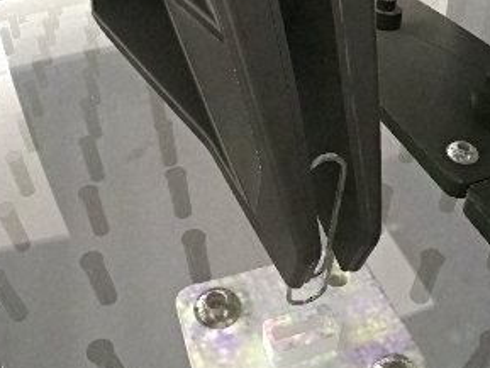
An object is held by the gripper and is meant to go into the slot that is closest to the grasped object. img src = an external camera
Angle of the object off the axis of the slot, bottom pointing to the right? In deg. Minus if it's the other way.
-3

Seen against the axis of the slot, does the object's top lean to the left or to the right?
right

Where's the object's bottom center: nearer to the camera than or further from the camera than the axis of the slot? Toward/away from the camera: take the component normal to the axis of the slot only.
further

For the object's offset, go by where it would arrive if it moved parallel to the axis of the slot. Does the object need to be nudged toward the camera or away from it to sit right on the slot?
Toward it

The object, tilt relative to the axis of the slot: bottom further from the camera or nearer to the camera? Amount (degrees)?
3 deg further

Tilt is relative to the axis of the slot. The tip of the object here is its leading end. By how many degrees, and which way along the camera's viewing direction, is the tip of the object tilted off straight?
3° away from the camera

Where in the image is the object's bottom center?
(305, 303)

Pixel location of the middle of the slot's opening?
(301, 327)

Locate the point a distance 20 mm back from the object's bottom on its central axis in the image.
(317, 231)

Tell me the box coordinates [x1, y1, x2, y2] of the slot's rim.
[272, 313, 330, 340]

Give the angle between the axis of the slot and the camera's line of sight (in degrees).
31

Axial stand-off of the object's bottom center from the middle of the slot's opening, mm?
0.7 mm

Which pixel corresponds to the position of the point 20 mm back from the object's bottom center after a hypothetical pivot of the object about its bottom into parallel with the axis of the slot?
(309, 226)

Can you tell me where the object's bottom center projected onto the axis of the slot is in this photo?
(301, 325)

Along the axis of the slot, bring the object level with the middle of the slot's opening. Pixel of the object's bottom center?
(305, 305)
